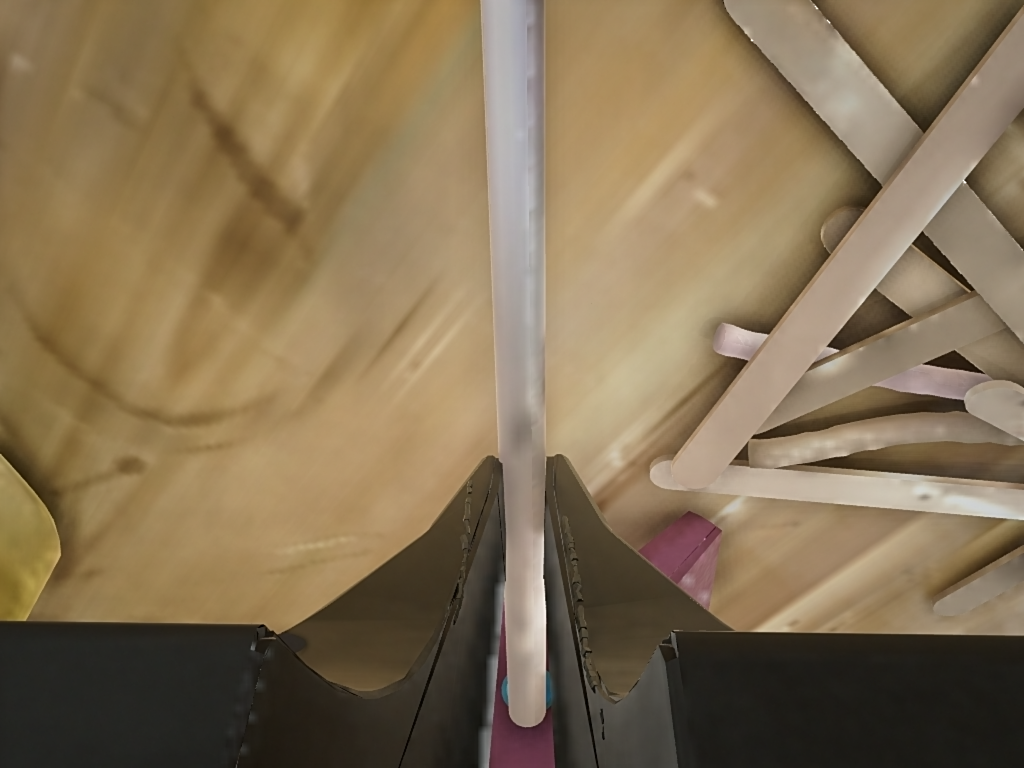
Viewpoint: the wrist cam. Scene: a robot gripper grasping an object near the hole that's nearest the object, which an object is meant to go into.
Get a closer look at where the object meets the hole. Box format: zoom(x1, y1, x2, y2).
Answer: zoom(420, 568, 620, 768)
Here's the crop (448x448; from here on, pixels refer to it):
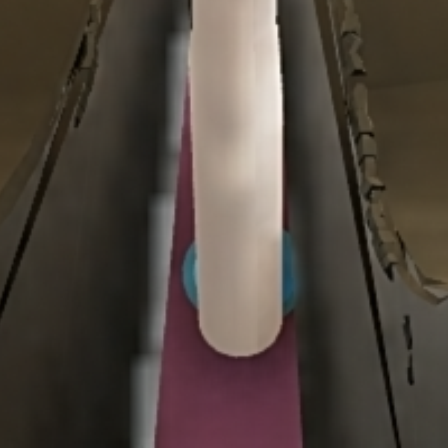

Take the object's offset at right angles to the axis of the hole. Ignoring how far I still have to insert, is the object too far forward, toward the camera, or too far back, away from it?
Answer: It's too far forward.

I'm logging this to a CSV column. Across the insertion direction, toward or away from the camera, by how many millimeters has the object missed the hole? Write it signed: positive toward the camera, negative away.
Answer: 6.2

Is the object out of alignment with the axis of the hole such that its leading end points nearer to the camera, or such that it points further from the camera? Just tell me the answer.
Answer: Nearer

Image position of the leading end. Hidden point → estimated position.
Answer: (240, 322)

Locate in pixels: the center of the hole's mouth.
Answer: (245, 271)

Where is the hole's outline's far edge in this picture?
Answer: (243, 226)

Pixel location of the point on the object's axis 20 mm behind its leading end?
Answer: (237, 171)

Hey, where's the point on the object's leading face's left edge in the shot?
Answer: (198, 323)

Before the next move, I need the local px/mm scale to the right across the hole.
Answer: 11.5

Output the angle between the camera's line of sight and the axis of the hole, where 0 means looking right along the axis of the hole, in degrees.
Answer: 32.2

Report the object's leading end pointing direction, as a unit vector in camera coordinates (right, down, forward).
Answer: [0.02, 0.80, 0.60]

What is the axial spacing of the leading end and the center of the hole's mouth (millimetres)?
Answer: 2.3

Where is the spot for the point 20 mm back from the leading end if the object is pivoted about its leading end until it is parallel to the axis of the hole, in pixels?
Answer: (235, 183)

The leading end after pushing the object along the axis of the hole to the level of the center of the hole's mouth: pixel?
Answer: (240, 336)

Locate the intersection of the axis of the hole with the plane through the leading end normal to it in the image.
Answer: (244, 257)
